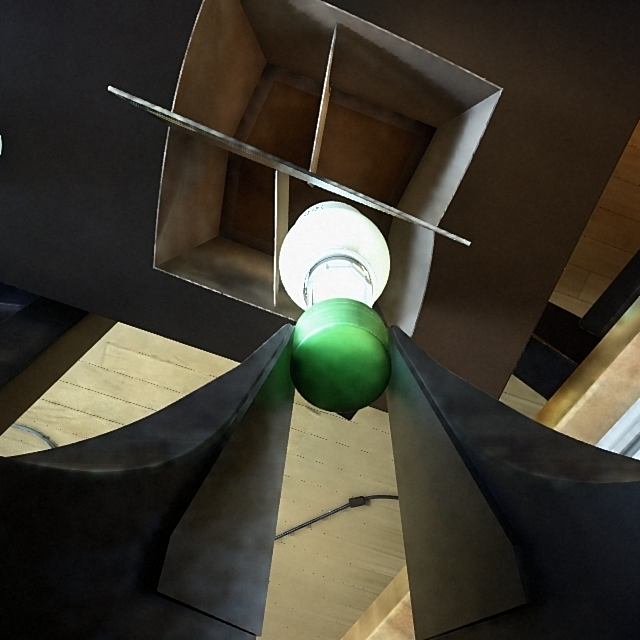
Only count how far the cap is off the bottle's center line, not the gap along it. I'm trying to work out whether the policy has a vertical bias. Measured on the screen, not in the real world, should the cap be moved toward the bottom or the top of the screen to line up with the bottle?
Top
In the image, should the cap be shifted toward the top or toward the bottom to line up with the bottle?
Toward the top
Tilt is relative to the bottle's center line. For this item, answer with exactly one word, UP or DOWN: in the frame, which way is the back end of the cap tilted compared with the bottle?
DOWN
